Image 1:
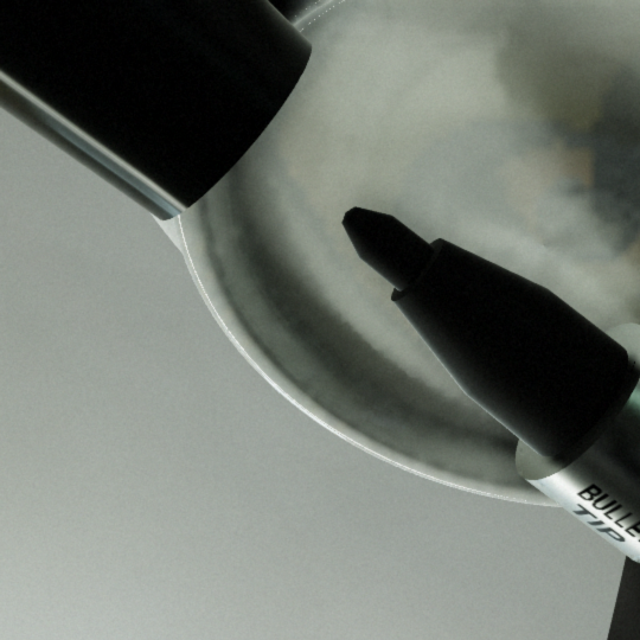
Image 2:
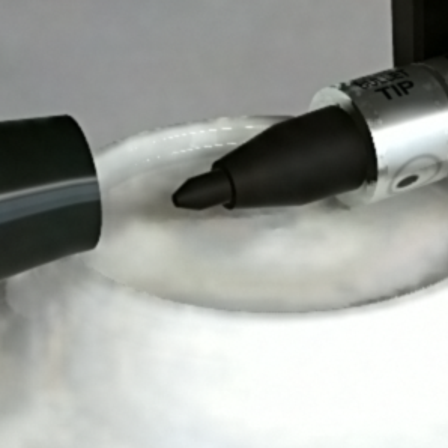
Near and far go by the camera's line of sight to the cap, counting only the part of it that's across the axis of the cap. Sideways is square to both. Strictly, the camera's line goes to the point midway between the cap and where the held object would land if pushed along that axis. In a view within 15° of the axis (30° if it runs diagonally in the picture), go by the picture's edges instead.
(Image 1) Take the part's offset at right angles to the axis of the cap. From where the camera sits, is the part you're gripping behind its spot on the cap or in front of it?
Behind
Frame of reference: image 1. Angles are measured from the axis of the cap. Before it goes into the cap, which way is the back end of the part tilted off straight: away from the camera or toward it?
The back end is tilted 7° toward the camera.
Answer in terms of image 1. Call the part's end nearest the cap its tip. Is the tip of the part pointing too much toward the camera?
No
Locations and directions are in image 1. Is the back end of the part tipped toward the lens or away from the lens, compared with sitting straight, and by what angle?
Toward the lens, 7°
